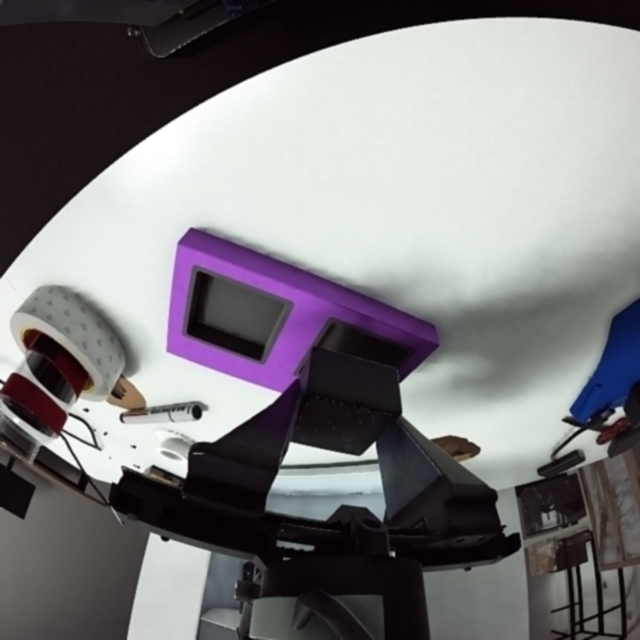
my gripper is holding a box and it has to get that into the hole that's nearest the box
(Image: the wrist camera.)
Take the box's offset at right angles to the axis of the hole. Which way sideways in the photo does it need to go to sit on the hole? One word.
right
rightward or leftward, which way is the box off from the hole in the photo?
leftward
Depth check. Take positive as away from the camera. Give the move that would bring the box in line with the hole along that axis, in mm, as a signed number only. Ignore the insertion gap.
+1.9
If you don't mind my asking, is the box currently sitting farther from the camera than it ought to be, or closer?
closer
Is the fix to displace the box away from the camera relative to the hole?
Yes
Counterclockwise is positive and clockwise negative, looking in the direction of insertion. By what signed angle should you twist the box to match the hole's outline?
-6°
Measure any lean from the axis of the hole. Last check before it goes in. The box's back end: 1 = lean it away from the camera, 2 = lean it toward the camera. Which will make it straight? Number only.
1
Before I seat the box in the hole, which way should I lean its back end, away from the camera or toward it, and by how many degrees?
Away from the camera, by 3 degrees.
